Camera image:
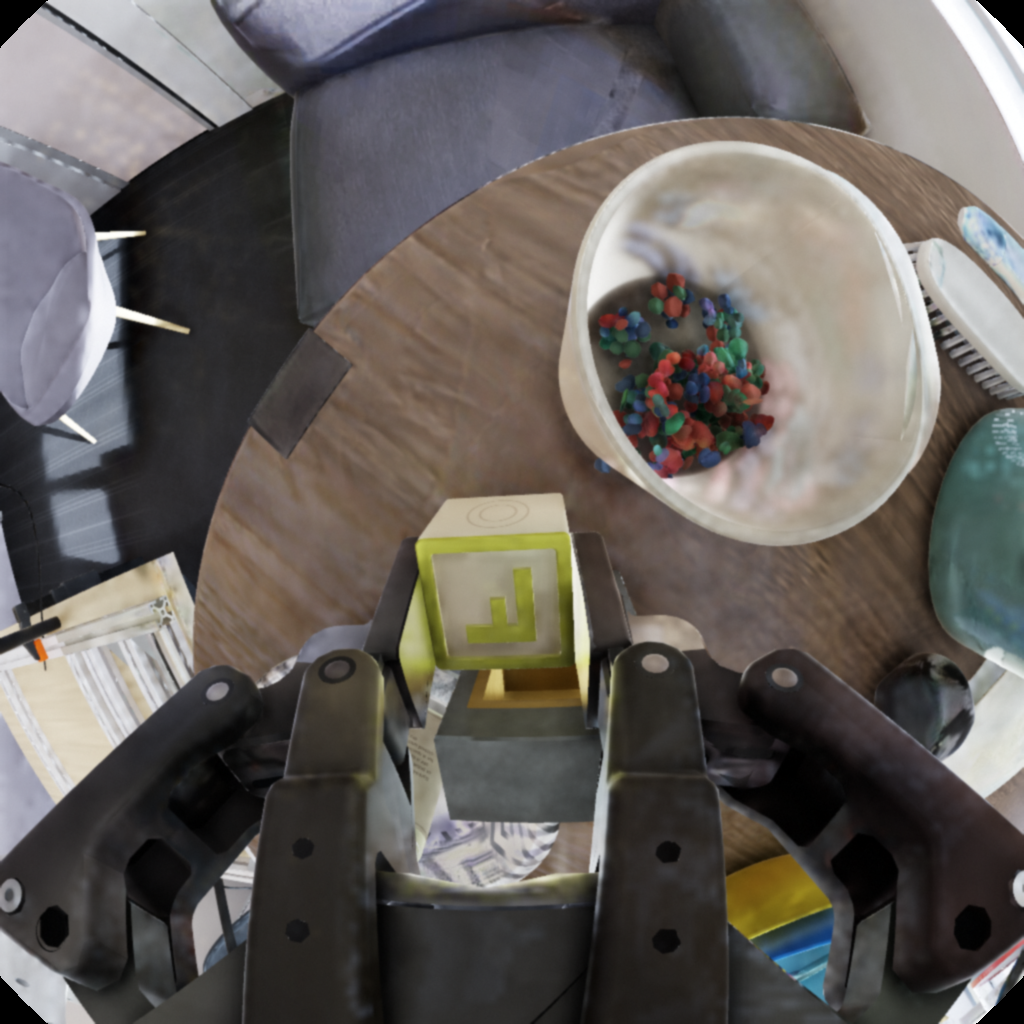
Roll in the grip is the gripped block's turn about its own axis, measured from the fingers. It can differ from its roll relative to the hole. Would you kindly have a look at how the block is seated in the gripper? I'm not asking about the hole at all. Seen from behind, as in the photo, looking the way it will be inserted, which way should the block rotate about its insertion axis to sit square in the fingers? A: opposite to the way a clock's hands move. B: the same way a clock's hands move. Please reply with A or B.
A
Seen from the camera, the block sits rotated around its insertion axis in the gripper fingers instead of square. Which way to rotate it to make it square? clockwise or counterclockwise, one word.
counterclockwise
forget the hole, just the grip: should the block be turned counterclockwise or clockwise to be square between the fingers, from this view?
counterclockwise
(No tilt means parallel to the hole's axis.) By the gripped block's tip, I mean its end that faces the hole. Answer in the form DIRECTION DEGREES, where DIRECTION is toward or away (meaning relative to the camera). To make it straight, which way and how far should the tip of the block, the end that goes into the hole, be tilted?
toward 6.2
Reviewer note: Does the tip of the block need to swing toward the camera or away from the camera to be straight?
The tip needs to swing 6.2° toward the camera.
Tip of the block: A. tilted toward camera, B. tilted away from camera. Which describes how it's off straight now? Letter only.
B
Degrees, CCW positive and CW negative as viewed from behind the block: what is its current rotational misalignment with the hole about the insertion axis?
1.7°
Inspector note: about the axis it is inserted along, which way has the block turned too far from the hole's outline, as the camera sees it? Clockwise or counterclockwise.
counterclockwise
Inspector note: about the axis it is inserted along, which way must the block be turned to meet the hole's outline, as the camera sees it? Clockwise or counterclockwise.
clockwise
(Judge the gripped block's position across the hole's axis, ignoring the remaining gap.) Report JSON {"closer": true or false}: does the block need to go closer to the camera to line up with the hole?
{"closer": false}
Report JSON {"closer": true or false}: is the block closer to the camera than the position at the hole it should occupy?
{"closer": true}
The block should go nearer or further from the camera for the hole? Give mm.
Further, 3.4 mm.
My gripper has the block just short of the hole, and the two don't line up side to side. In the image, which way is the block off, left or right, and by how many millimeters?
Left, 9.6 mm
